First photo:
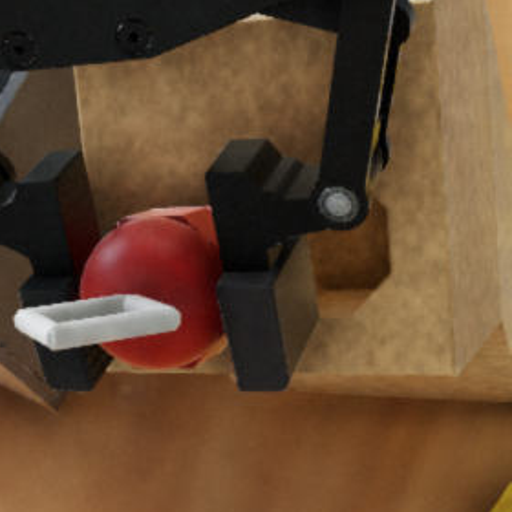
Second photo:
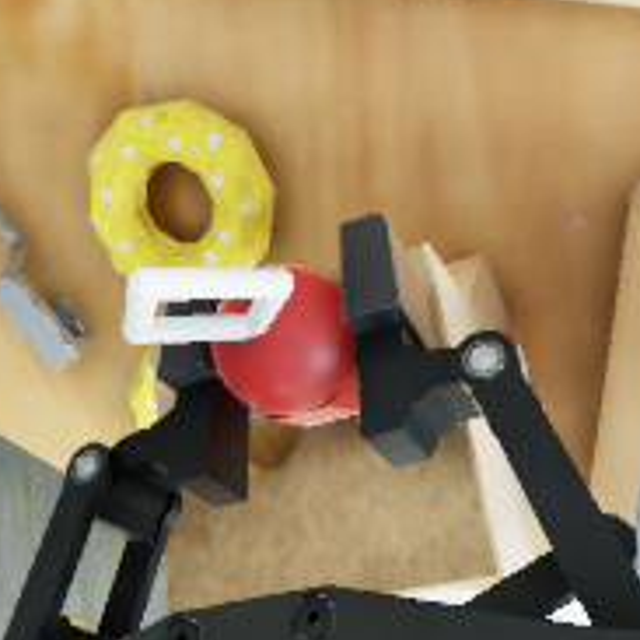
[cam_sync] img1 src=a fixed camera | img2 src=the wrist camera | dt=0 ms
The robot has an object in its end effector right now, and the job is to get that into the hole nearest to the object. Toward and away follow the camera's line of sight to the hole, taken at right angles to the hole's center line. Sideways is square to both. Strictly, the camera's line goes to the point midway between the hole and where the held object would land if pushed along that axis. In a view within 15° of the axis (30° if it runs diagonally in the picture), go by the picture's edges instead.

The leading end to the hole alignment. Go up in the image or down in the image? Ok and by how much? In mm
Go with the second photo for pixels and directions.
13.2 mm down
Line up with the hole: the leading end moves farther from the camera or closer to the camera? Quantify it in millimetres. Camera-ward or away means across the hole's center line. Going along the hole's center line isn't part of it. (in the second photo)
11.9 mm farther
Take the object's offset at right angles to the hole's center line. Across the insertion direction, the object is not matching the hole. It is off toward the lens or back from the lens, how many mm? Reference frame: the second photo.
Toward the lens, 11.9 mm.
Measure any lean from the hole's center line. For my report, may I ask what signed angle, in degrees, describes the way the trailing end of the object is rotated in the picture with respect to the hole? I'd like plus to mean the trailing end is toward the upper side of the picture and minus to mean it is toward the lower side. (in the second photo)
-4°
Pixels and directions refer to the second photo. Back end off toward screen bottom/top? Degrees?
Toward screen bottom, 4°
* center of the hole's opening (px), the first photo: (312, 242)
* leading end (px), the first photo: (187, 279)
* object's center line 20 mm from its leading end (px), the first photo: (138, 301)
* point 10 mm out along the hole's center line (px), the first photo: (291, 256)
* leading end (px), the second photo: (322, 352)
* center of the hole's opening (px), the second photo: (251, 407)
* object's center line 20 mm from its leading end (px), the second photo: (264, 330)
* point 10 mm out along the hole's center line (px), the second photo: (223, 397)
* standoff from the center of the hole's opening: 7.5 mm
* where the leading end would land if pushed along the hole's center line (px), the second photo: (338, 362)
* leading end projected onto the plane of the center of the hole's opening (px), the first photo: (205, 269)
